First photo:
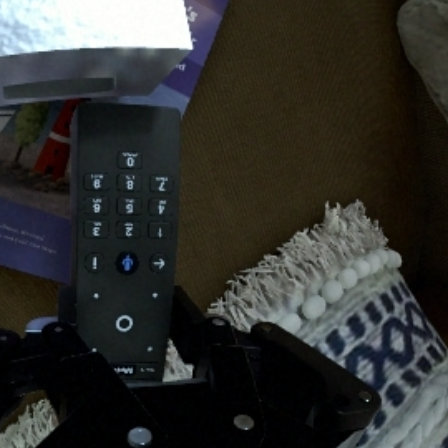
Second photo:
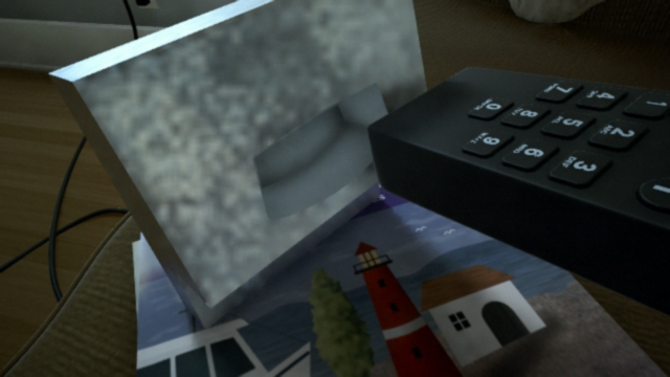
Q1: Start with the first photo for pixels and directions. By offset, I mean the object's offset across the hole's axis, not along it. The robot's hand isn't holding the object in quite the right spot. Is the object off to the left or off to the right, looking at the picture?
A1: It's off to the right.
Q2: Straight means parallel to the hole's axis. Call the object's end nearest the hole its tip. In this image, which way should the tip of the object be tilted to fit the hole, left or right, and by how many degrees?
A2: Left, 5.1 degrees
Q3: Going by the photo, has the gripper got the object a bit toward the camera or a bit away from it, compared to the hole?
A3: A bit away from the camera, 8 mm.
